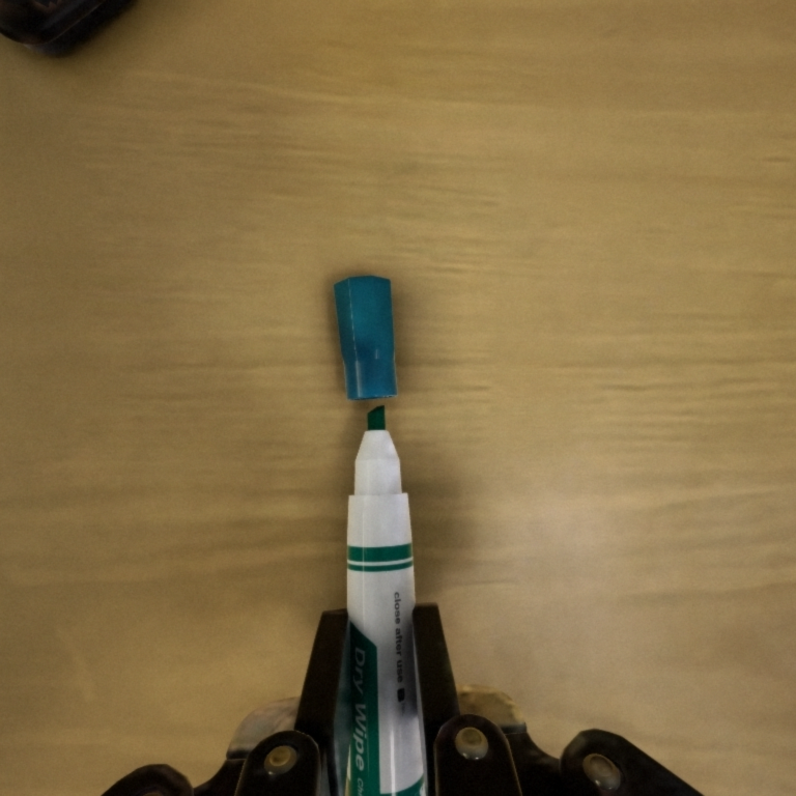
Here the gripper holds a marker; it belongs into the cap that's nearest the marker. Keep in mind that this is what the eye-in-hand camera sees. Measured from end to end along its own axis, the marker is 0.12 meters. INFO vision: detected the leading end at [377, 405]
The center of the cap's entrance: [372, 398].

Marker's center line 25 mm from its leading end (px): [380, 496]
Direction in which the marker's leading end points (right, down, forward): [-0.04, -0.98, 0.20]
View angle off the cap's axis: 88°
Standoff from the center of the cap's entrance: 0.22 cm
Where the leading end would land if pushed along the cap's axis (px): [377, 397]
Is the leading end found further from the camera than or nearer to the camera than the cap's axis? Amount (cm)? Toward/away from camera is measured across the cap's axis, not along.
Can't tell exactly from this view: somewhere between 1.80 cm nearer and 1.30 cm further. A closer look or another angle would help.
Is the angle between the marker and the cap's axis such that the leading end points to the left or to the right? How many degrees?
3° right
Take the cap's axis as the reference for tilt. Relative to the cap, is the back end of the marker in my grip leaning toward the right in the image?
No
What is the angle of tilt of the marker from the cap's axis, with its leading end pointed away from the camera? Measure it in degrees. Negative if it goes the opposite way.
9
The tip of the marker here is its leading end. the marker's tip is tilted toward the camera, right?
no
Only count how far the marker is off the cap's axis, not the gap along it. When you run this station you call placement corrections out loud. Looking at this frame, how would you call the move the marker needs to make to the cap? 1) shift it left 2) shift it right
1
